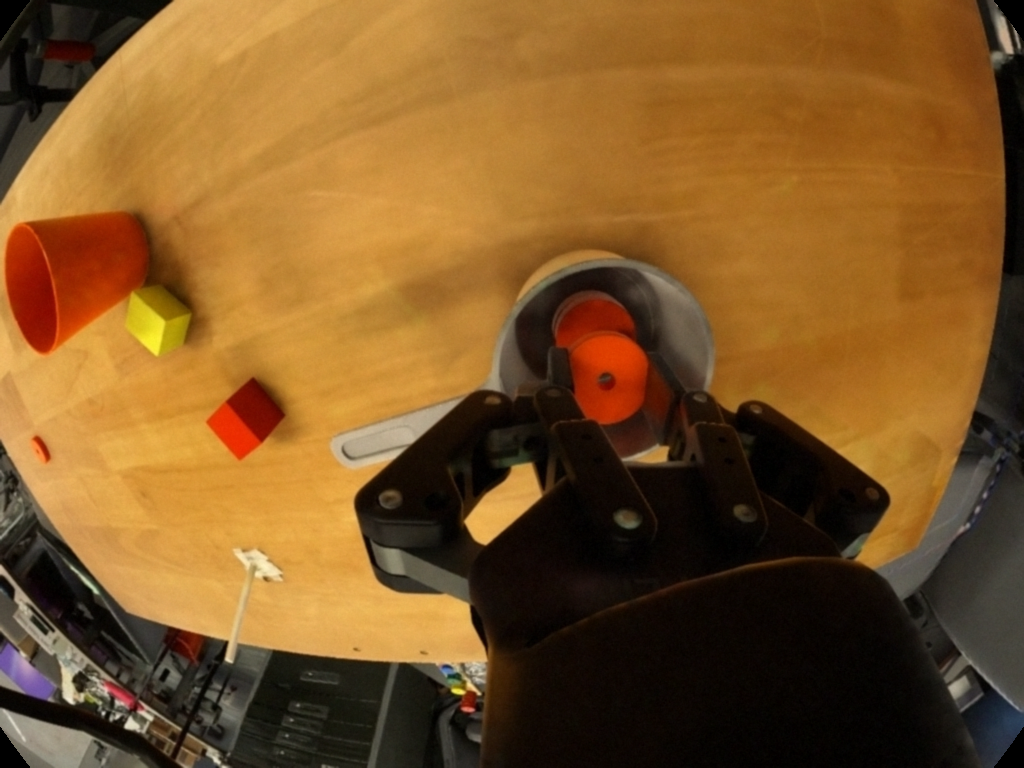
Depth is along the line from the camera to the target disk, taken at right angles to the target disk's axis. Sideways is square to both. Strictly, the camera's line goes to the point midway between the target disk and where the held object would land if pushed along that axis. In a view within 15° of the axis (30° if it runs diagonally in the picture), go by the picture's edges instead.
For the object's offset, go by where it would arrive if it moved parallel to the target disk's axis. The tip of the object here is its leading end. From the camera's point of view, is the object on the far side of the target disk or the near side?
The far side
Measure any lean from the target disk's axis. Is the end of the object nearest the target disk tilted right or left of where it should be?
left
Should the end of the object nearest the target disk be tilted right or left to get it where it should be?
right
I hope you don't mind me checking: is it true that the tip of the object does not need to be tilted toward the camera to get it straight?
No
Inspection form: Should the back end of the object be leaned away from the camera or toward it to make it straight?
The back end should be leaned 10° away from the camera.
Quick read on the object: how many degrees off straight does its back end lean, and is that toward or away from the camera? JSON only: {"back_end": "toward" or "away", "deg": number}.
{"back_end": "toward", "deg": 10}
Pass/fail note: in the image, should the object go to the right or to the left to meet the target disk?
To the right
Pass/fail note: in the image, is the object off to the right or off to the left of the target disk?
Off to the left
